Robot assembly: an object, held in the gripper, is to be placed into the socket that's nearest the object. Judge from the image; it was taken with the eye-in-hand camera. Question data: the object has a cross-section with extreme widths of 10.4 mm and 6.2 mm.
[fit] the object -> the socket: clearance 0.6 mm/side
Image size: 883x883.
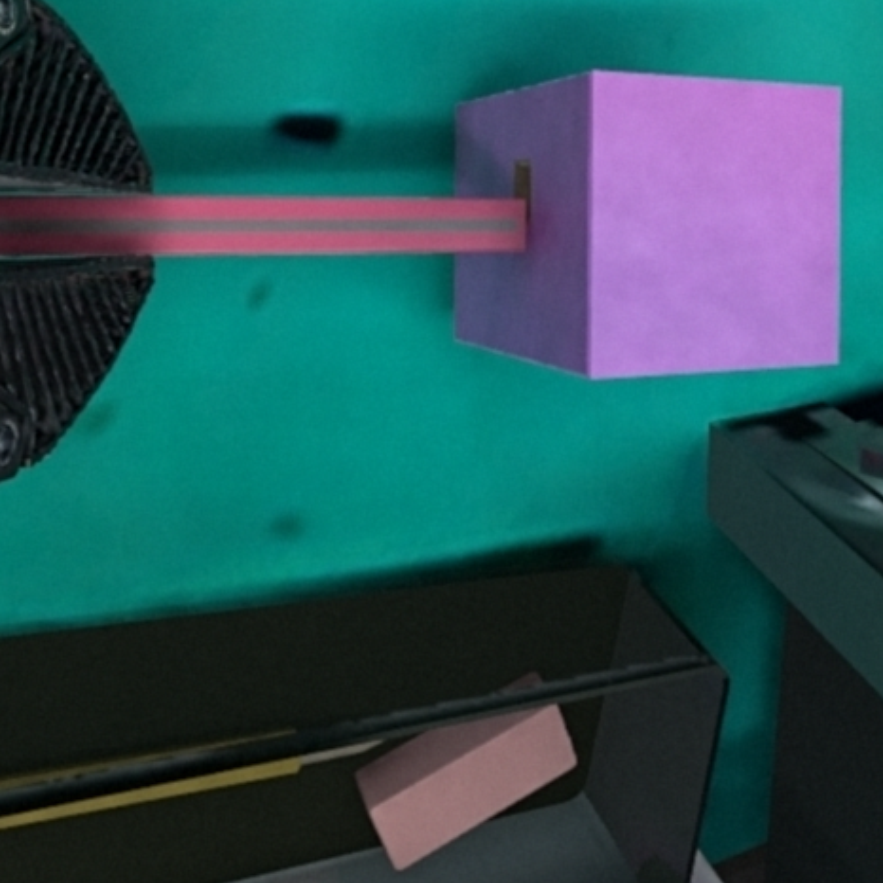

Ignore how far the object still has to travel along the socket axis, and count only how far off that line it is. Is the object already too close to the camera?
Yes
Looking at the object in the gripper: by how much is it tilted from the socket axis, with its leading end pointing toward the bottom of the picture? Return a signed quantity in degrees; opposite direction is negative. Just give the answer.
0
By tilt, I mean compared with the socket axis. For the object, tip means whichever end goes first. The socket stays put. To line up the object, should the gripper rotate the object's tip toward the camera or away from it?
Rotate the tip 3° away from the camera.
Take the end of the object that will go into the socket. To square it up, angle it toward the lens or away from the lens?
Away from the lens
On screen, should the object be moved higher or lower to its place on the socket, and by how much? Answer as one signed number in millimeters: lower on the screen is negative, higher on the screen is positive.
+6.4 mm
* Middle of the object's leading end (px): (521, 224)
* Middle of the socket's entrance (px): (522, 193)
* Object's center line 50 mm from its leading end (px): (268, 225)
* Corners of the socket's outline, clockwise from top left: (515, 165), (530, 163), (530, 221), (514, 221)
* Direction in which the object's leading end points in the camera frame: [0.93, 0.00, 0.36]
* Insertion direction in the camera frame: [0.91, 0.00, 0.41]
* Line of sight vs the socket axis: 65°
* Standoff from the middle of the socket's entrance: 1.3 mm
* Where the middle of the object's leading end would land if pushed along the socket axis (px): (527, 224)
